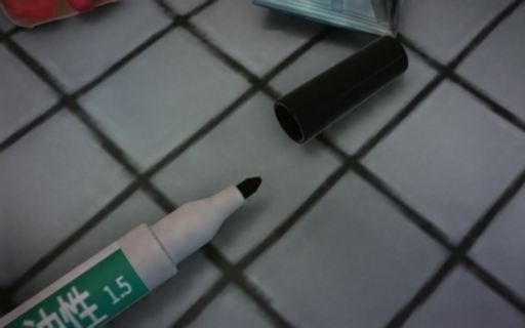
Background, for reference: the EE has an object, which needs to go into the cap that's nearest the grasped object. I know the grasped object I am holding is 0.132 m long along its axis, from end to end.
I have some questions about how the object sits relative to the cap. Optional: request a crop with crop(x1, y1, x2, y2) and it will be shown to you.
crop(130, 70, 380, 320)
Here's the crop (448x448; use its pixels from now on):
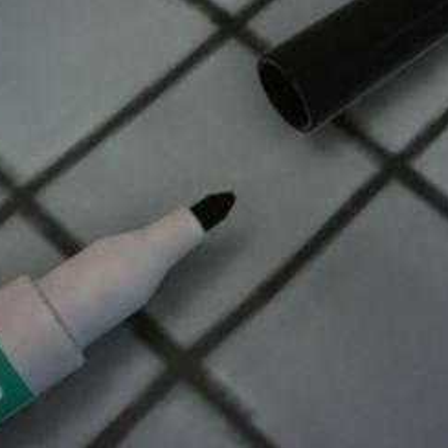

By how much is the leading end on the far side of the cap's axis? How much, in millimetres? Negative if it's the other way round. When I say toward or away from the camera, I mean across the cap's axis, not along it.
-5.5
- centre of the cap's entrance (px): [283, 95]
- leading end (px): [233, 195]
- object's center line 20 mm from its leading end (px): [122, 271]
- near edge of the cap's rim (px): [294, 86]
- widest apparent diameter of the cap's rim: 74 px
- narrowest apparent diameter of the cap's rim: 26 px
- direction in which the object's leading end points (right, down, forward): [0.80, -0.54, 0.25]
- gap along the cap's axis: 17.6 mm
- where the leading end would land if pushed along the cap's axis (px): [324, 133]
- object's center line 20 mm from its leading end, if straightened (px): [122, 271]
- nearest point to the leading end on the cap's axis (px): [194, 153]
